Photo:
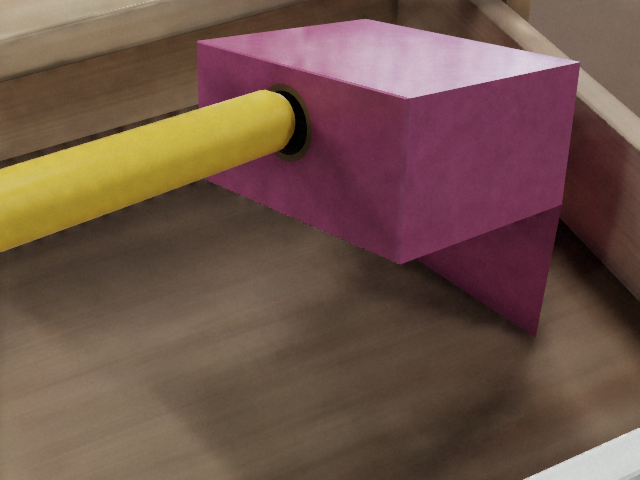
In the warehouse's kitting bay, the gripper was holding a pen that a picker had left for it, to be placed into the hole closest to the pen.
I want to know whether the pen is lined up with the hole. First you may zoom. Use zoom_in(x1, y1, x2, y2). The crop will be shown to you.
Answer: zoom_in(50, 10, 330, 290)
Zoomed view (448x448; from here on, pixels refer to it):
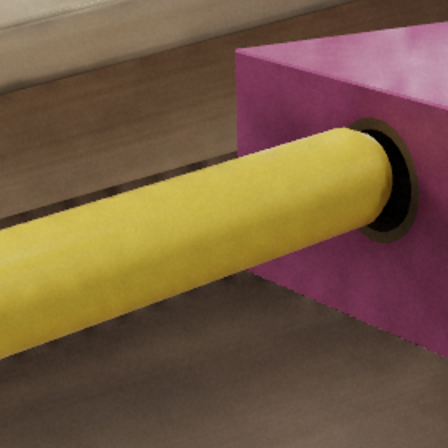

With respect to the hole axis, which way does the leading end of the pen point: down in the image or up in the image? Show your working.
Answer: Leading end at [366, 170]
50 mm back along its center line: [75, 268]
If it were straight, that would be at [61, 233]
The difference has a component of 37.6 px down in the image
At about 7.99 px/mm, that's 37.6 / 7.99 = 4.7 mm
Its back end leans asin(4.7 / 50) = 5° that way, so its leading end points up in the image
Final answer: Up

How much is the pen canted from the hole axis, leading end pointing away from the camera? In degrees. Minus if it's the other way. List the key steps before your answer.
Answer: If it were straight, the pen would be seen about 52° from end-on
It's seen about 51° from end-on
Its back end leans 52 - 51 = 1° toward the camera, so its leading end points away from the camera
Final answer: 1

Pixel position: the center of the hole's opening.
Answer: [376, 181]

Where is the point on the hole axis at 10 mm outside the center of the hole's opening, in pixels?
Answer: [322, 192]

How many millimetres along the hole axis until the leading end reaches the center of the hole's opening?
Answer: 1.2 mm

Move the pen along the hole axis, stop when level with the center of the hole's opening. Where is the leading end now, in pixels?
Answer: [372, 169]
